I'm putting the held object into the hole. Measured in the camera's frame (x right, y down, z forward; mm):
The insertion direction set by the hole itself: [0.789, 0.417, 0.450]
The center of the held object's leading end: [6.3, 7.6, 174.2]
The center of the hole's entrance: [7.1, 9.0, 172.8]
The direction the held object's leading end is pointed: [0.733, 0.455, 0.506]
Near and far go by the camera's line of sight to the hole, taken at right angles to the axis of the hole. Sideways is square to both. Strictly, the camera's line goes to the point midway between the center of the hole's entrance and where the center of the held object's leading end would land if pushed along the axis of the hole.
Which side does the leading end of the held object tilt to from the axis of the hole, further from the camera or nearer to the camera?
Further
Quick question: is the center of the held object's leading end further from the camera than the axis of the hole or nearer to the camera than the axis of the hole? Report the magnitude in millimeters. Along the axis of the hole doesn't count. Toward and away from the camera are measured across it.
2 mm further
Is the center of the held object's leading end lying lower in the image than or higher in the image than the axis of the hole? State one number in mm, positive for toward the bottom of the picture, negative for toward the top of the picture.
-1
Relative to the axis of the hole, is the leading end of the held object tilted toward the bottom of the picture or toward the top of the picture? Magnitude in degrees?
3 deg down
